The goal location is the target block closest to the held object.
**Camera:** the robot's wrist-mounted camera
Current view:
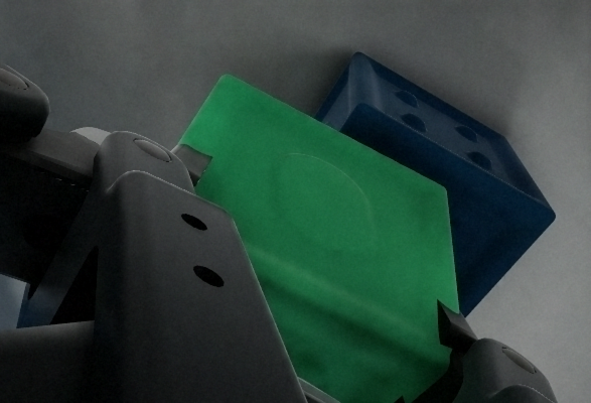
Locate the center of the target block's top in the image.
[393, 248]
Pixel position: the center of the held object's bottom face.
[284, 217]
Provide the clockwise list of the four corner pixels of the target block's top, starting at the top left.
[357, 99], [560, 217], [421, 370], [243, 276]
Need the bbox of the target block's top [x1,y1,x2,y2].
[243, 99, 560, 370]
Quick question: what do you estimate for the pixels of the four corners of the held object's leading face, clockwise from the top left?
[224, 68], [449, 186], [330, 332], [144, 243]
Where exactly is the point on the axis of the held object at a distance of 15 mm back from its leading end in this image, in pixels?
[273, 256]
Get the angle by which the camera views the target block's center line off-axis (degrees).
31
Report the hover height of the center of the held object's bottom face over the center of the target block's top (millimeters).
4
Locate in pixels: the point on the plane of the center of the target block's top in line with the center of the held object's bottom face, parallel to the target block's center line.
[285, 210]
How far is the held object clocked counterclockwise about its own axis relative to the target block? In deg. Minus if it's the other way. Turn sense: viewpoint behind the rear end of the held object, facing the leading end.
2
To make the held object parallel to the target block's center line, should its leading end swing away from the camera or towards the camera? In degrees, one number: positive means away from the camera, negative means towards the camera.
7
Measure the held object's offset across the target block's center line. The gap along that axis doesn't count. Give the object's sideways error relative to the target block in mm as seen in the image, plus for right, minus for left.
-26 mm
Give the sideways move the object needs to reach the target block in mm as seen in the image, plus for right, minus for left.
+26 mm
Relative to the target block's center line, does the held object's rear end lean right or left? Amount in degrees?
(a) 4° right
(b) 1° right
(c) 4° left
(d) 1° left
c
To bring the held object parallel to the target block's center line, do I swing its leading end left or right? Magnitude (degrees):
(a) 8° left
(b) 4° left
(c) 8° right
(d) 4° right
b
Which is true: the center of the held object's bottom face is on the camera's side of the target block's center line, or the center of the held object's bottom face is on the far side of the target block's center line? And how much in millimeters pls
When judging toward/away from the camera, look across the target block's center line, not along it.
10 mm to the camera's side
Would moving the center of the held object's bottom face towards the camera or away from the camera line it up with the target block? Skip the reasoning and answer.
away
